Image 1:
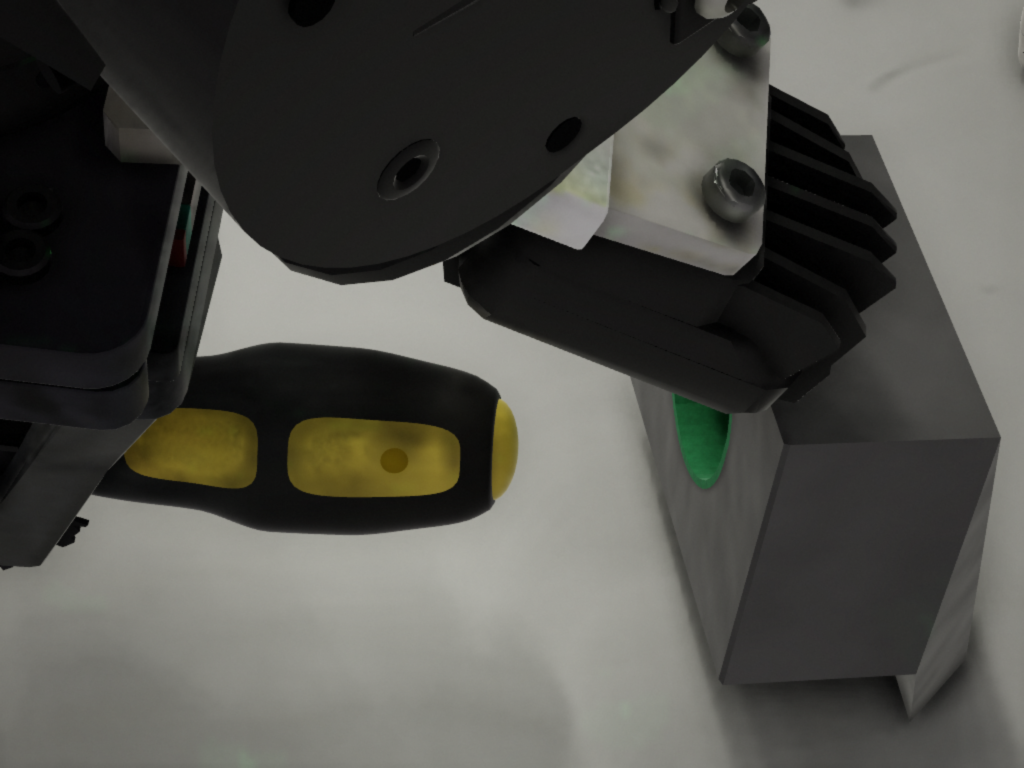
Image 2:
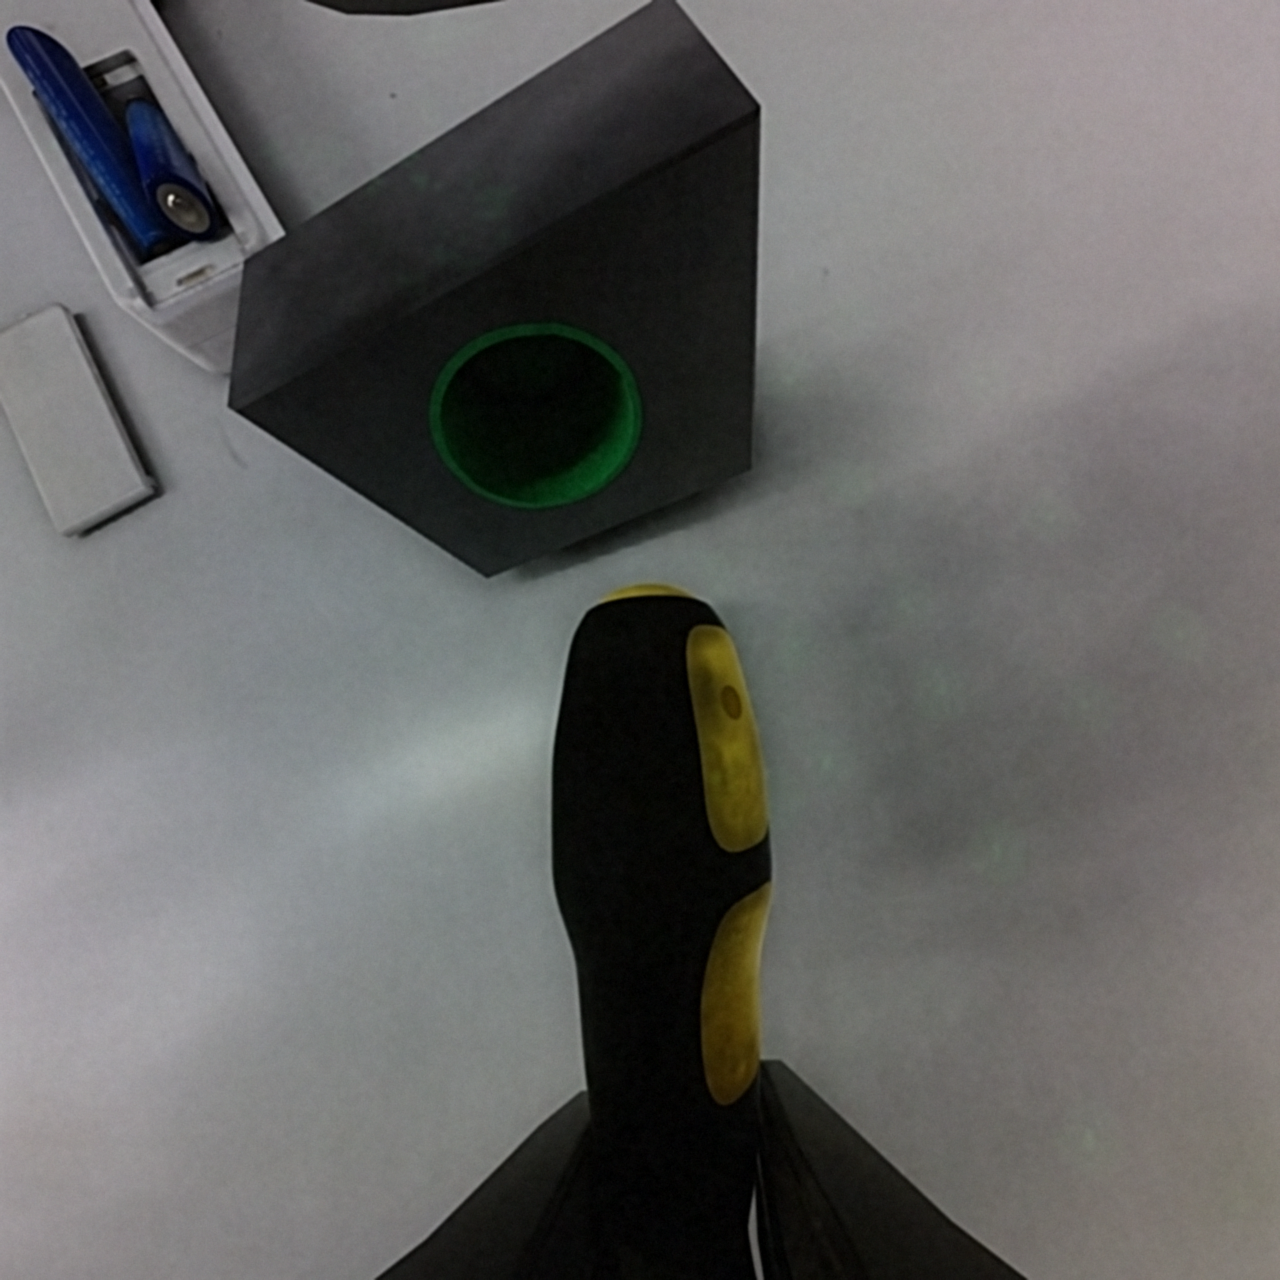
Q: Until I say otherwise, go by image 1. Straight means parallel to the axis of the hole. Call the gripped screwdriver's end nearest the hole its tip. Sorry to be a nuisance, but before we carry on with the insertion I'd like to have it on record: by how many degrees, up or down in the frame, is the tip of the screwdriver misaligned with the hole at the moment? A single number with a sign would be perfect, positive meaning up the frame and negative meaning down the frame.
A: -5.0°
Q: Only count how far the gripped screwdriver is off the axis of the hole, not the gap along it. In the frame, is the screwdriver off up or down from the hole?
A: down
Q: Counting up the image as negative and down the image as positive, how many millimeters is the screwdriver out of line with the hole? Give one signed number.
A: +8.6 mm
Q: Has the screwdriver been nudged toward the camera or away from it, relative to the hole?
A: Toward it
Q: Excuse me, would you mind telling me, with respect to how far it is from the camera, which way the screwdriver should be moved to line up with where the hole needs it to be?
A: Farther from the camera
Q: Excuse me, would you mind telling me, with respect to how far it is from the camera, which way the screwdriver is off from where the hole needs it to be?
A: Too near the camera
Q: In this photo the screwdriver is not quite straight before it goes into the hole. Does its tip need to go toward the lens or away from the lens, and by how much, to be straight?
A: Away from the lens, 16.3°
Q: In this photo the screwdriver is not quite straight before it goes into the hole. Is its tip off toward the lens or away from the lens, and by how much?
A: Toward the lens, 16.3°
